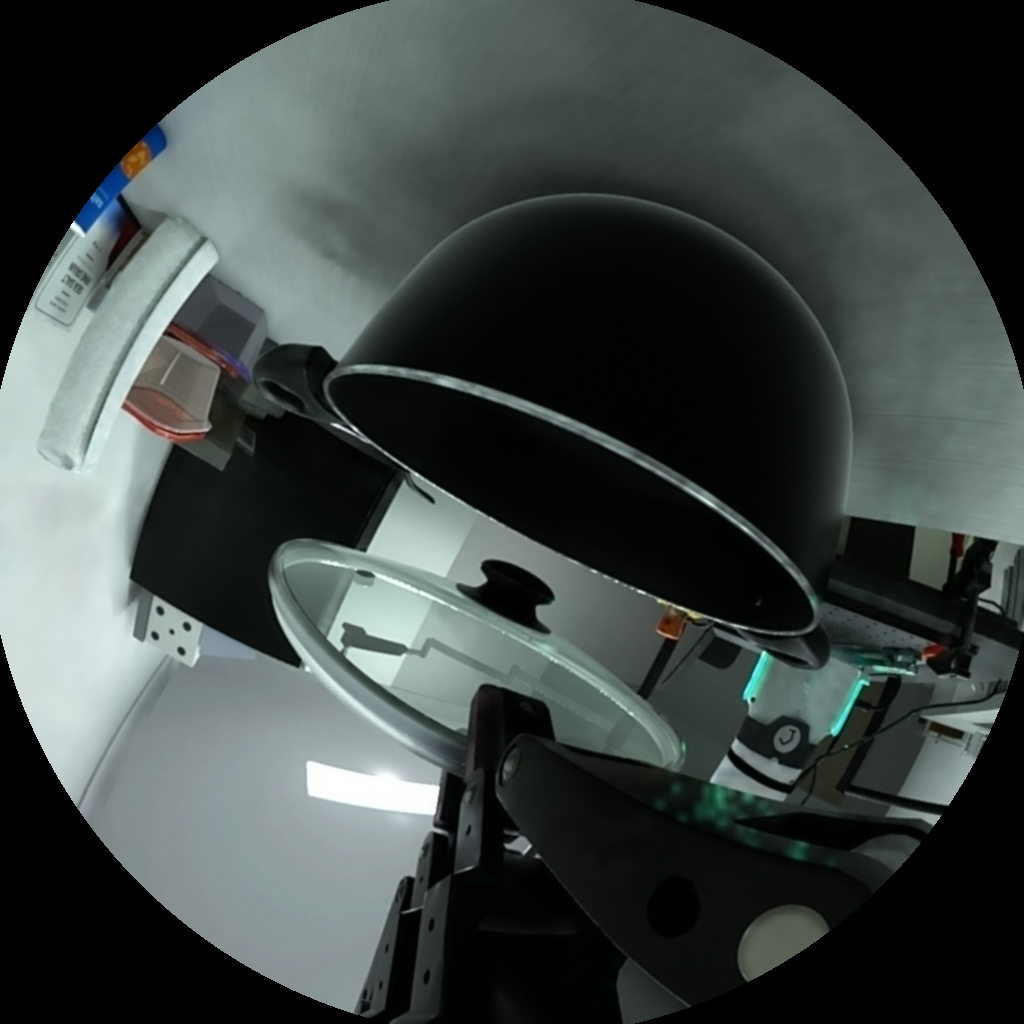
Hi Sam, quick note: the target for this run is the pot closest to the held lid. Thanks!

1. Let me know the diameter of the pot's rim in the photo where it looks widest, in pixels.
538 px

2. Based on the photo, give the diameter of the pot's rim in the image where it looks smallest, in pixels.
111 px

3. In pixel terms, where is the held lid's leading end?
(524, 568)

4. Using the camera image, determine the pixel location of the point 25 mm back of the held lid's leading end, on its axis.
(503, 607)

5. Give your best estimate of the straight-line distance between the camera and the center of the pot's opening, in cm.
17.5 cm

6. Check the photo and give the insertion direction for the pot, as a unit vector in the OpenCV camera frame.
[0.46, -0.88, 0.12]

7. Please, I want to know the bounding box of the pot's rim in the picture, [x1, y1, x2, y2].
[327, 375, 812, 632]

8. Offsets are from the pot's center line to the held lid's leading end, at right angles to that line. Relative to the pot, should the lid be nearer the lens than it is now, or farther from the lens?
Nearer

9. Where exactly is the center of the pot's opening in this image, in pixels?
(556, 531)

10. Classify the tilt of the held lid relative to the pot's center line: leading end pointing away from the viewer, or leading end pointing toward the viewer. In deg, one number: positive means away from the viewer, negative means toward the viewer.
0.5

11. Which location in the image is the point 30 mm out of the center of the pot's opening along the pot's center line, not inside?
(528, 586)

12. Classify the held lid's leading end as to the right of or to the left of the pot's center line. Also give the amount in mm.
left, 6 mm

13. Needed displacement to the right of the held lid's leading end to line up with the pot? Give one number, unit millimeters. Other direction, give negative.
6

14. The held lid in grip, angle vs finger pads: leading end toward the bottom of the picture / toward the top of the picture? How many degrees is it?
up, 76.3°

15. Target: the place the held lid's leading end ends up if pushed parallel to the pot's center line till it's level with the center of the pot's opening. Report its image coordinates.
(542, 532)

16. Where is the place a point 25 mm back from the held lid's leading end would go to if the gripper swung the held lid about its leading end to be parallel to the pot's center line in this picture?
(503, 607)

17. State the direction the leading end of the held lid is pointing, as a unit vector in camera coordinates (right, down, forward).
[0.46, -0.88, 0.13]
